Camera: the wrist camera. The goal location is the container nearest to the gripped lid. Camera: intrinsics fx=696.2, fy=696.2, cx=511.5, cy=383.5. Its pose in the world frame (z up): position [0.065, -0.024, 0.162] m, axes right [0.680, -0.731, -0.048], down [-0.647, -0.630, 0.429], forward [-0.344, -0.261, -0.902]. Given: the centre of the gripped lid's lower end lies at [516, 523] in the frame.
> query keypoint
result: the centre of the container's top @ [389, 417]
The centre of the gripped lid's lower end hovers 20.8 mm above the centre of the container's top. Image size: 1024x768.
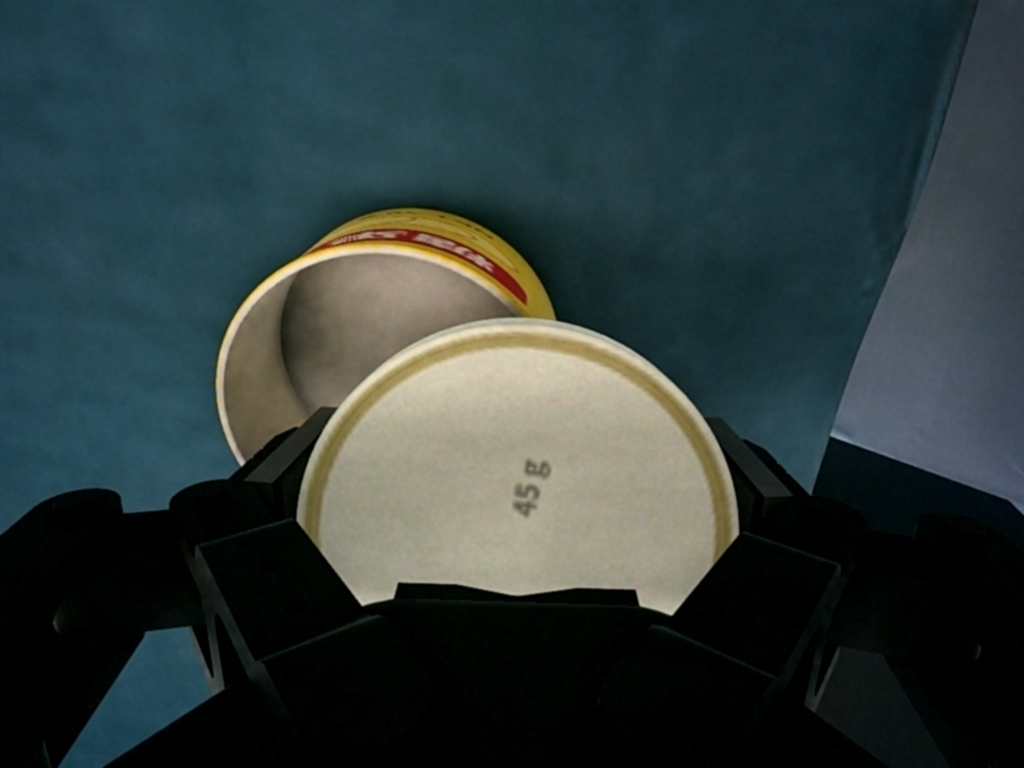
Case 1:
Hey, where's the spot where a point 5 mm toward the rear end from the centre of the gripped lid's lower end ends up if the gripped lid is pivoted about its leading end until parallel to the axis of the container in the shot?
[515, 541]

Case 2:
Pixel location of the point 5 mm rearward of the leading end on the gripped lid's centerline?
[516, 535]

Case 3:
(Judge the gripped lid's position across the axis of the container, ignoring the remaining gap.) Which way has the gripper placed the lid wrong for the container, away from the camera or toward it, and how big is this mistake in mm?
Away from the camera, 3 mm.

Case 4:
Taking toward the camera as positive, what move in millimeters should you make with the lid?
3 mm

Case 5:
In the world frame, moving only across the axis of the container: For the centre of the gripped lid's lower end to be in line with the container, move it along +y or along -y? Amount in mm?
27 mm +y

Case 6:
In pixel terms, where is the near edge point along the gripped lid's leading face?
[570, 324]

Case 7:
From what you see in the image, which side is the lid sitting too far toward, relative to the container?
The right

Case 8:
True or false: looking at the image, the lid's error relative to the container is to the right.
True

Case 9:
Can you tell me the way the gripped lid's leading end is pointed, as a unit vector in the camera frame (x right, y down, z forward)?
[0.01, -0.20, 0.98]

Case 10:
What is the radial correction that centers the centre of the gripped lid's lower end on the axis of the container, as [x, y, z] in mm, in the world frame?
[-10.9, 26.6, 0.0]

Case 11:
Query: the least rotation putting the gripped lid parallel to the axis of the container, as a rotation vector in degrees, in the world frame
[8, -12, 0]

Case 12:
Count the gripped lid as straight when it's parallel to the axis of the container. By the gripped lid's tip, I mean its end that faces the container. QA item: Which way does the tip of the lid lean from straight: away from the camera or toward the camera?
The tip leans 14.1° away from the camera.

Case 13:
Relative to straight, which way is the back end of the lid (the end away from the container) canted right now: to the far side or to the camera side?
Camera side

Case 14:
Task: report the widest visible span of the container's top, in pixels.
355

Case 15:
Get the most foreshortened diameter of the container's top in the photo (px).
306

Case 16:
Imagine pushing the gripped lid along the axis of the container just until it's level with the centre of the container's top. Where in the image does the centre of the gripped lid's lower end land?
[521, 463]
